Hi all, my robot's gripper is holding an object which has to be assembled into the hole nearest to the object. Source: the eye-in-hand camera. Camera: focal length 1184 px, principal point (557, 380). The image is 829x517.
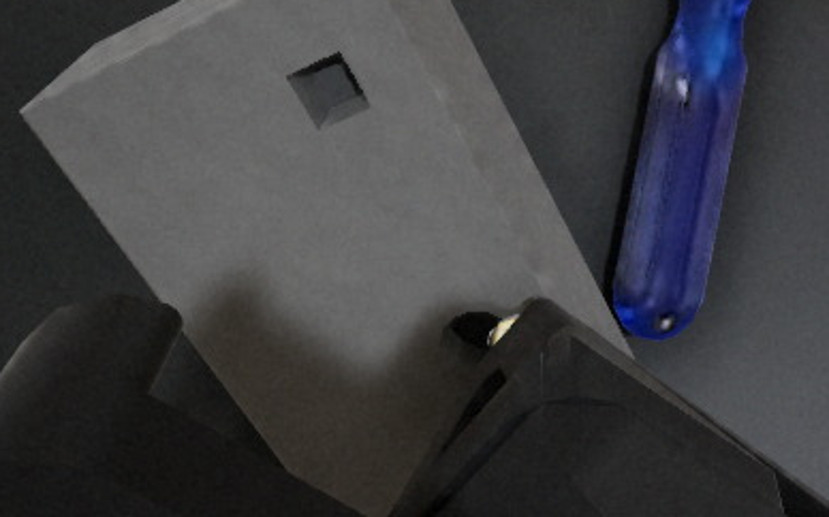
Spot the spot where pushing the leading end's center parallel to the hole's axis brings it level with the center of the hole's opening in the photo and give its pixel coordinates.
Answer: (524, 336)
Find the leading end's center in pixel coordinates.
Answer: (524, 339)
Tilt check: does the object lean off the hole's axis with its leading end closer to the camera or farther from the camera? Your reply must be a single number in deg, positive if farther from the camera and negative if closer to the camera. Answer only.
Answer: -2
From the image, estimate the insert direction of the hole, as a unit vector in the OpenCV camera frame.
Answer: [0.06, -0.57, 0.82]
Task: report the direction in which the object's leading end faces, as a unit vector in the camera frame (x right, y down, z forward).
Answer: [0.00, -0.61, 0.80]
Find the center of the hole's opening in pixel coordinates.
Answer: (479, 345)
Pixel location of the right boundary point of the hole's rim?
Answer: (519, 352)
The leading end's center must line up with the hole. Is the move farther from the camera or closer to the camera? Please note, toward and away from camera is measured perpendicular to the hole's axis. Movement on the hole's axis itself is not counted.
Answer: farther
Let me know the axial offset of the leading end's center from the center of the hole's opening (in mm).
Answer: 1
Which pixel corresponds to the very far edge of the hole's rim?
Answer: (474, 377)
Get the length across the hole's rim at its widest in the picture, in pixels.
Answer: 79
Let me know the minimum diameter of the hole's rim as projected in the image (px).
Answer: 65
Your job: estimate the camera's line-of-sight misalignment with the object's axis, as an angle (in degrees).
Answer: 35
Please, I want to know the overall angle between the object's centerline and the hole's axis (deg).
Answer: 4
